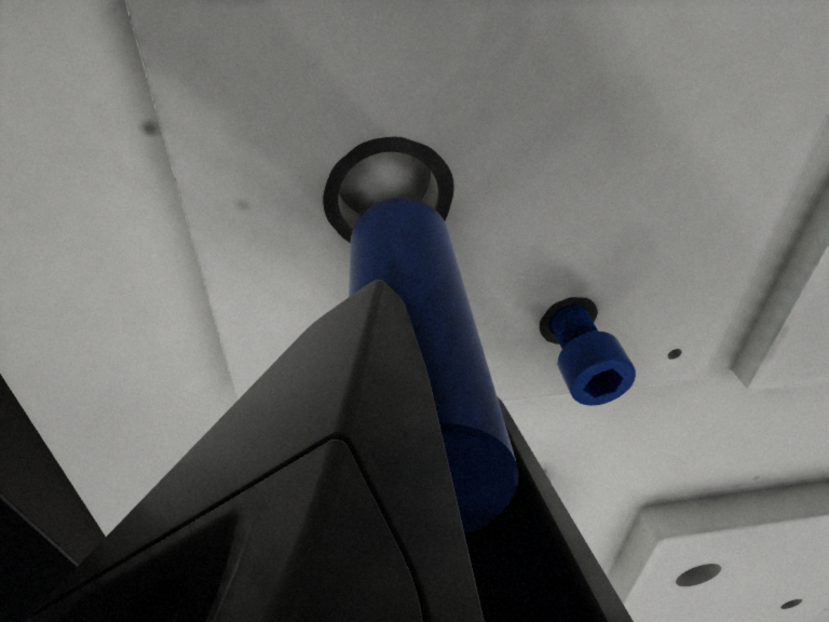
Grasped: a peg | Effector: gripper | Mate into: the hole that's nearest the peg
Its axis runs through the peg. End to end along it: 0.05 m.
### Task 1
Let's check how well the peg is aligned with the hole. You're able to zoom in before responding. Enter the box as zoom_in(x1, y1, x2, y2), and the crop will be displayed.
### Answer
zoom_in(270, 100, 550, 380)
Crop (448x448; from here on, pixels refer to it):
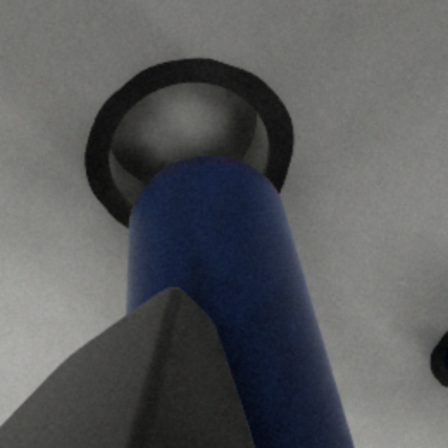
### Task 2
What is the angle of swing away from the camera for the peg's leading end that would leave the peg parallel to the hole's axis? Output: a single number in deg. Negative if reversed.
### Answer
-6.9
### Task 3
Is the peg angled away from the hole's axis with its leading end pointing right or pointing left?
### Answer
right
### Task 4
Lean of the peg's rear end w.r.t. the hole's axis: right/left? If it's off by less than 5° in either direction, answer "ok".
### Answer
ok
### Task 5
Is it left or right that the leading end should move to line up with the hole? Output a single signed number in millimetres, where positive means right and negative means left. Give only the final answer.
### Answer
-0.1
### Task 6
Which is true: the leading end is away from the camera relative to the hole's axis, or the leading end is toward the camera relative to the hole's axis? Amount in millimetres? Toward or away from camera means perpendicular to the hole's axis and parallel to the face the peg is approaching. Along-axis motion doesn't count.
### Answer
away, 3.2 mm
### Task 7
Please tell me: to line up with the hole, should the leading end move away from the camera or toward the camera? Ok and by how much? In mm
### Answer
toward, 3.2 mm
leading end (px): (208, 228)
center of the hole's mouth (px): (190, 159)
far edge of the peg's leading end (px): (223, 294)
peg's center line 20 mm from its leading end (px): (222, 337)
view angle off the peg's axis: 27.1°
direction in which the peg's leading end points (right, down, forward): [-0.08, -0.55, 0.83]
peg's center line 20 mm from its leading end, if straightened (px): (239, 357)
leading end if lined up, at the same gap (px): (200, 201)
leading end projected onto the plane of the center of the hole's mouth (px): (197, 184)
